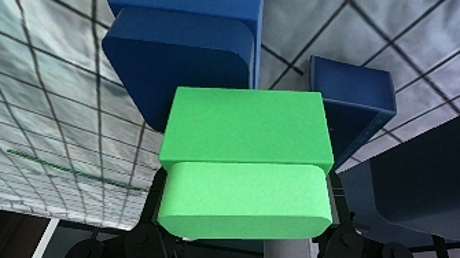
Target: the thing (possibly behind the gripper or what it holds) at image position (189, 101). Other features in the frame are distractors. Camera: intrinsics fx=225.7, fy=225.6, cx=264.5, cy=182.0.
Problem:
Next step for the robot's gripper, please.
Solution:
Swing the gripped block's back end 4° left and 5° farther from the camera, pivoting on its leading end. Shift the gripped block 33.9 mm left and 7.3 mm closer to the camera. Then push it straight on.
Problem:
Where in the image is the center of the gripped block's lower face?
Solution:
(250, 136)
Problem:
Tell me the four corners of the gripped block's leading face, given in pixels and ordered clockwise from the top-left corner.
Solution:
(176, 85), (321, 91), (296, 168), (203, 166)
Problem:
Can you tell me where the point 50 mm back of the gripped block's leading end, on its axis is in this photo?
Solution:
(247, 224)
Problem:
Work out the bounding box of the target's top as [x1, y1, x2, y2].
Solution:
[89, 32, 250, 143]
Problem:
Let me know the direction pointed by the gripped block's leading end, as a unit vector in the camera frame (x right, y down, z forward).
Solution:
[-0.01, -0.87, 0.49]
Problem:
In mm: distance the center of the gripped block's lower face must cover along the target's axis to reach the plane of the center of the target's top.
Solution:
6.4 mm
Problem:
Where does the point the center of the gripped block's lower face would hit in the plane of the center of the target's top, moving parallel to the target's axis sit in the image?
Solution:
(251, 127)
